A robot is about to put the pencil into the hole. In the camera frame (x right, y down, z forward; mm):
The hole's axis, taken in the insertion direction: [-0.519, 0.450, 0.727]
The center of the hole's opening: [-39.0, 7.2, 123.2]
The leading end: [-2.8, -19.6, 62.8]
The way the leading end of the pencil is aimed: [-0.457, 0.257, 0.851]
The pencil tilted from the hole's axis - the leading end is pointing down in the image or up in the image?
Up
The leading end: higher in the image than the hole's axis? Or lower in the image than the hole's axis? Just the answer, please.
Lower
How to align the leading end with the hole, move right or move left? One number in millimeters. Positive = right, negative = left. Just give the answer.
3.1
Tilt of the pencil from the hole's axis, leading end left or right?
Right
